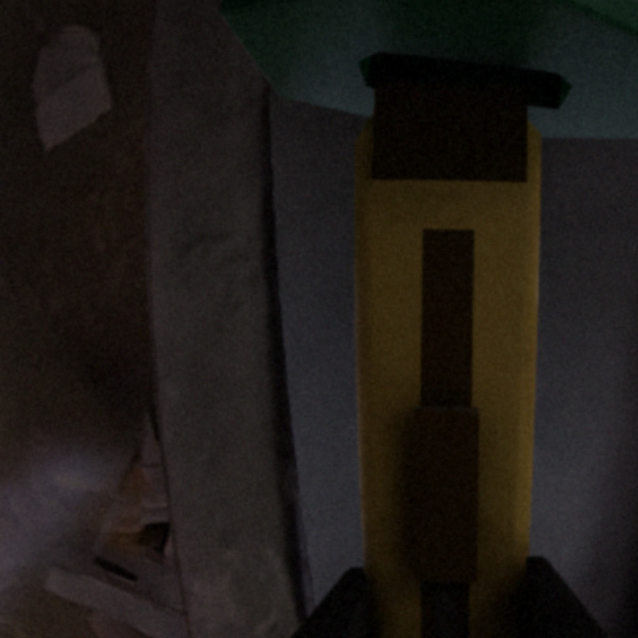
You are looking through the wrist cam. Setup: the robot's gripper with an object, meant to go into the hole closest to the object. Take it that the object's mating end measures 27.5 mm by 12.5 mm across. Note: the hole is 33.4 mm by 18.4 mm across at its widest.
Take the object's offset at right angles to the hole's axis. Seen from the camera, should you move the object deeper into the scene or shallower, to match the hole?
Deeper

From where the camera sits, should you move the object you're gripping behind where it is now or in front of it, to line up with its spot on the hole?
Behind

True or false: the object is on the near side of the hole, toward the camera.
True

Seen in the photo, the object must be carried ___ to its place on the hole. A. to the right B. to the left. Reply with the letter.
A

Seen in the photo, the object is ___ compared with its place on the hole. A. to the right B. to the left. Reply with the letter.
B

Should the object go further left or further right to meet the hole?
right

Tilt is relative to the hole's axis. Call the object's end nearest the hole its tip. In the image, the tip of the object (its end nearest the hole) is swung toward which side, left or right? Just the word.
left
